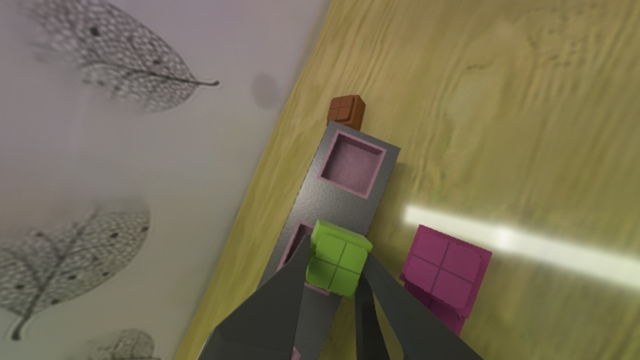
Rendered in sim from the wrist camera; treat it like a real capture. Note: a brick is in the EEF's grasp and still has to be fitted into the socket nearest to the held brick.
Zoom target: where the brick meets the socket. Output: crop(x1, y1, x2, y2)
crop(220, 150, 390, 320)
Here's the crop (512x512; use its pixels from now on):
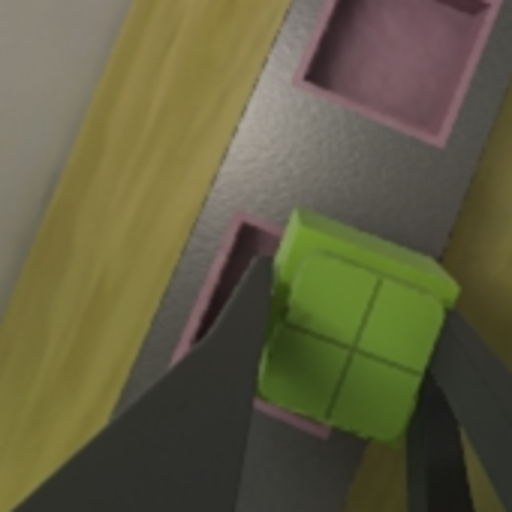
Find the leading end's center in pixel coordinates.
(337, 302)
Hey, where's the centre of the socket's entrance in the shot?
(281, 321)
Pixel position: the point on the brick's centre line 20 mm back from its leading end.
(349, 339)
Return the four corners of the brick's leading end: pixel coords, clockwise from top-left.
(295, 205), (433, 259), (379, 399), (239, 346)
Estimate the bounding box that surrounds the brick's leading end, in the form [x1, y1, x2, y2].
[239, 205, 433, 399]
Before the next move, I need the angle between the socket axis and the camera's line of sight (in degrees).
14°
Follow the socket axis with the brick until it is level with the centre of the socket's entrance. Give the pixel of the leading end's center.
(334, 290)
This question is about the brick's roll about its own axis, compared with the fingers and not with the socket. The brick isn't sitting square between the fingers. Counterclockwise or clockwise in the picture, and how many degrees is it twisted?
Clockwise, 9°
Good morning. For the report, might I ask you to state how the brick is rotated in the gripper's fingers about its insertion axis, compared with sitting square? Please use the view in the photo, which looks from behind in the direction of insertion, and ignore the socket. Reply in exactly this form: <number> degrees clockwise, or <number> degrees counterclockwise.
9 degrees clockwise
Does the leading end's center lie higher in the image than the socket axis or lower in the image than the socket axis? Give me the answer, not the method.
Higher
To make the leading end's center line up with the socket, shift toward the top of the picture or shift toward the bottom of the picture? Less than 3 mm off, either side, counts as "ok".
Down
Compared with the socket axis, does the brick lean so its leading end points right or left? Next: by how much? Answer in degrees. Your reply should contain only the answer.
Left, 3°
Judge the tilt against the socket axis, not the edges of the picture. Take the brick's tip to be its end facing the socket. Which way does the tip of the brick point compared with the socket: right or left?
Left
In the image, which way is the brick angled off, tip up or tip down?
Tip up
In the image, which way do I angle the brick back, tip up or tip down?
Tip down
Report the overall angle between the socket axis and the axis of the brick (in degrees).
7°
